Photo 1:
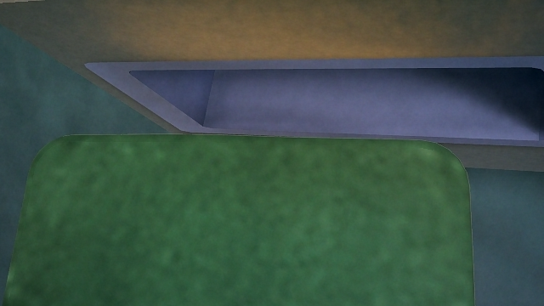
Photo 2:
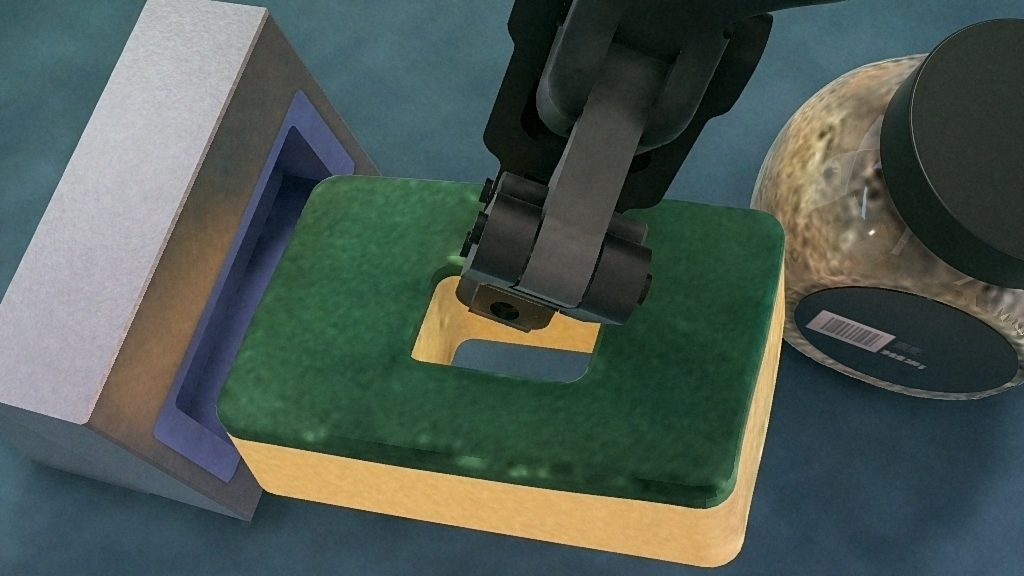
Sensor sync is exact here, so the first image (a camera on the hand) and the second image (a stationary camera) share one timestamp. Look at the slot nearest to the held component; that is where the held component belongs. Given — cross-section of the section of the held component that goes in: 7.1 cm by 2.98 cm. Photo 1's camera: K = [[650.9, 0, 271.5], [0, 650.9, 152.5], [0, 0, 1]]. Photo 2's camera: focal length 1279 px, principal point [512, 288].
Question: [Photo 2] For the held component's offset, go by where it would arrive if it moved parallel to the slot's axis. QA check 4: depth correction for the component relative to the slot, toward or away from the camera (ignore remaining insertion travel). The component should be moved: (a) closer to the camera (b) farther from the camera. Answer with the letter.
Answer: b
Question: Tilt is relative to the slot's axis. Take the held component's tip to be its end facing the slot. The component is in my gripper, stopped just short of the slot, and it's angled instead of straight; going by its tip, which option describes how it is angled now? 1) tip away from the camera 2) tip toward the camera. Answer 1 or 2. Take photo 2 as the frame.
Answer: 2
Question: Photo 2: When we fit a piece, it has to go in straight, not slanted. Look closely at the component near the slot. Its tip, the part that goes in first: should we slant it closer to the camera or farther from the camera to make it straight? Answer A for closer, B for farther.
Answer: B
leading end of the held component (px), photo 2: [283, 324]
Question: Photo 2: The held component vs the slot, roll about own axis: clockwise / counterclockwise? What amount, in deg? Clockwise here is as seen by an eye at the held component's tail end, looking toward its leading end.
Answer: clockwise, 14°
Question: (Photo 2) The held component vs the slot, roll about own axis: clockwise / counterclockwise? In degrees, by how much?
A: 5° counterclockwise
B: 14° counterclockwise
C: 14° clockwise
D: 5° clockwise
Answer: C
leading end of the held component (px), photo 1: [257, 158]
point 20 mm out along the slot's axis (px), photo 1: [317, 209]
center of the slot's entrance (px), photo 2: [263, 286]
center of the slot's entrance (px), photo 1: [333, 105]
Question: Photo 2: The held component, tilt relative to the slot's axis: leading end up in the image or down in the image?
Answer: down
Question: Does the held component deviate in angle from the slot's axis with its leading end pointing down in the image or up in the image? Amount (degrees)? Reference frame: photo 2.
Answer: down, 5°
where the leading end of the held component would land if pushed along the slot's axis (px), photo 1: [269, 90]
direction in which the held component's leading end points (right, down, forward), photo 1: [0.08, -0.96, 0.28]
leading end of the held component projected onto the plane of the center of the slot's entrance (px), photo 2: [235, 313]
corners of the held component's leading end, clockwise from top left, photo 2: [314, 177], [347, 255], [252, 478], [205, 409]
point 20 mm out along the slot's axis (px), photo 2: [336, 302]
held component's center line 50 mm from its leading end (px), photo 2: [489, 350]
